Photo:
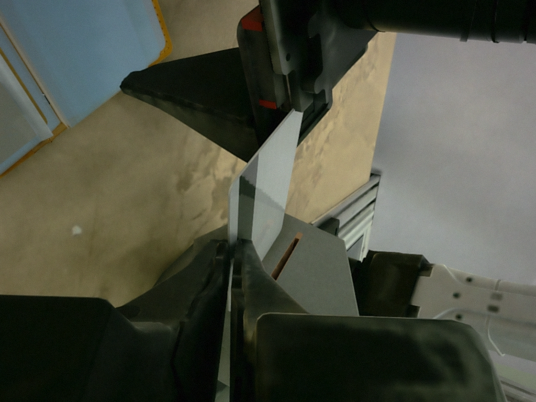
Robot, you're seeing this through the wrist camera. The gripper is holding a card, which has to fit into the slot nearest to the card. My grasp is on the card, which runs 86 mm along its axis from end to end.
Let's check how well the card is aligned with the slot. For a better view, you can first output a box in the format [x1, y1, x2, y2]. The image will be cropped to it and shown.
[140, 60, 430, 350]
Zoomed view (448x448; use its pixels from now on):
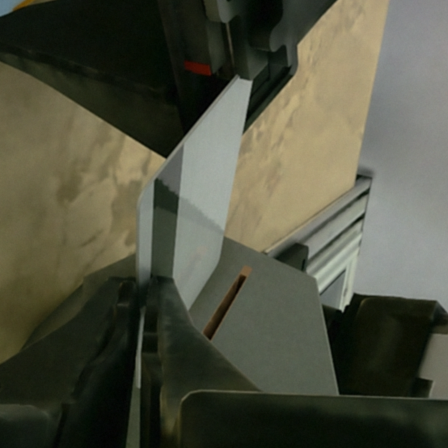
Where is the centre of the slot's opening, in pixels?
(205, 337)
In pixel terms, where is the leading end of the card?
(180, 321)
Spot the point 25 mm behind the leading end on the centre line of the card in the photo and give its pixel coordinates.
(185, 276)
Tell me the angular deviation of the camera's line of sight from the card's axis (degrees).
30 deg
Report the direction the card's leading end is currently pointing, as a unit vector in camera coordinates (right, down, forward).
[-0.08, 0.64, 0.77]
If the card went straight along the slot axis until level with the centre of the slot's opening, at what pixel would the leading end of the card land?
(179, 328)
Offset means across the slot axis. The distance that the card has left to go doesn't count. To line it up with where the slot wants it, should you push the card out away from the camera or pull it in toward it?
Pull in
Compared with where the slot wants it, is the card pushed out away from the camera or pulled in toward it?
Pushed out
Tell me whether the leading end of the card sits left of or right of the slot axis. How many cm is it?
Left, 0.89 cm
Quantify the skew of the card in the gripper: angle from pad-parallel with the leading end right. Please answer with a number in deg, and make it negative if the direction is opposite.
-1
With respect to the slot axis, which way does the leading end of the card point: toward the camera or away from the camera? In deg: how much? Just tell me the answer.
Toward, 1 deg
